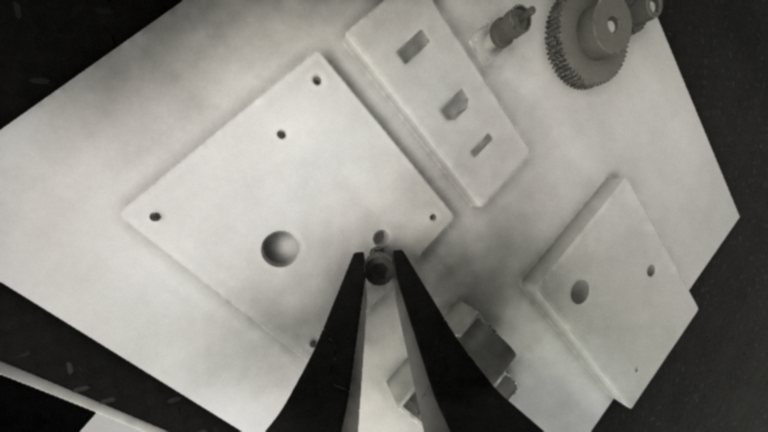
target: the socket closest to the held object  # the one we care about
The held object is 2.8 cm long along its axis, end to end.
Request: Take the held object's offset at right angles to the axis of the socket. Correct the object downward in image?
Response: No
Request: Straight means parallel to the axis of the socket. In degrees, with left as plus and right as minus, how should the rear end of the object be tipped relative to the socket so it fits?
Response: -14.7°
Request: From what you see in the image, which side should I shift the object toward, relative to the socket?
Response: The right
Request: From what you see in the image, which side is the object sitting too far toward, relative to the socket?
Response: The left
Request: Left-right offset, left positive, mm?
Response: 3.2 mm
